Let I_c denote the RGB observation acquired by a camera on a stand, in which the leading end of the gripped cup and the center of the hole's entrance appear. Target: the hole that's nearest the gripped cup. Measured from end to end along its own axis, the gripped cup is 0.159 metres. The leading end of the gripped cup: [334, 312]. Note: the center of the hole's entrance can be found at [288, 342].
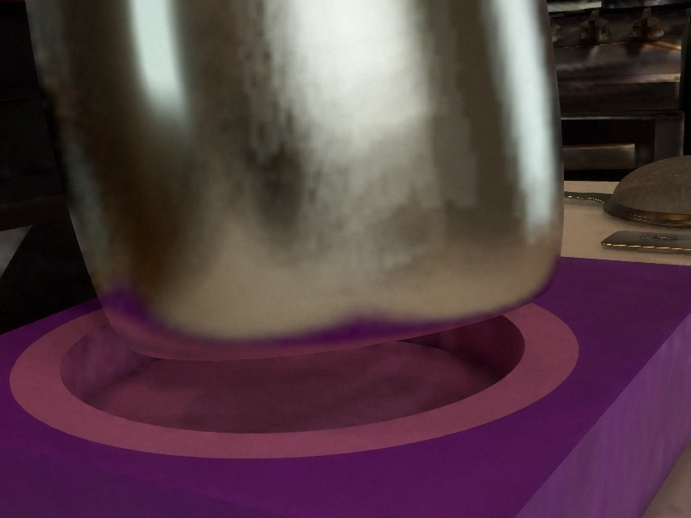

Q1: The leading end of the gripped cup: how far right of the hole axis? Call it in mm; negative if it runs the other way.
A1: 8.8

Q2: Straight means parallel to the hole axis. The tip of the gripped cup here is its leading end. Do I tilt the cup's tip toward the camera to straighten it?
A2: No.

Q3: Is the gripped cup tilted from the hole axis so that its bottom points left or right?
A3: right

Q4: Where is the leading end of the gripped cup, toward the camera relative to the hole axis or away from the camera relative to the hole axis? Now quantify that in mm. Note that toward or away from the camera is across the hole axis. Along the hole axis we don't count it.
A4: toward, 8.6 mm

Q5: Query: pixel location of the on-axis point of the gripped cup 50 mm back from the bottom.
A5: [293, 32]

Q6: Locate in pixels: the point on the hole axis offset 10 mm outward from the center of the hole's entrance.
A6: [285, 292]

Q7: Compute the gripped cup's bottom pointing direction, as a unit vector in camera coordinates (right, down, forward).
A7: [0.15, 0.98, 0.15]

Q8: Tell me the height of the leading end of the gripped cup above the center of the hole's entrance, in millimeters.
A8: 8.1 mm

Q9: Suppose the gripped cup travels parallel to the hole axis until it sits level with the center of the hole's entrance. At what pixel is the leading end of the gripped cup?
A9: [336, 354]

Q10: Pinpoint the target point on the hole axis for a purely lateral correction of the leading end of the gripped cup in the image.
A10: [285, 302]
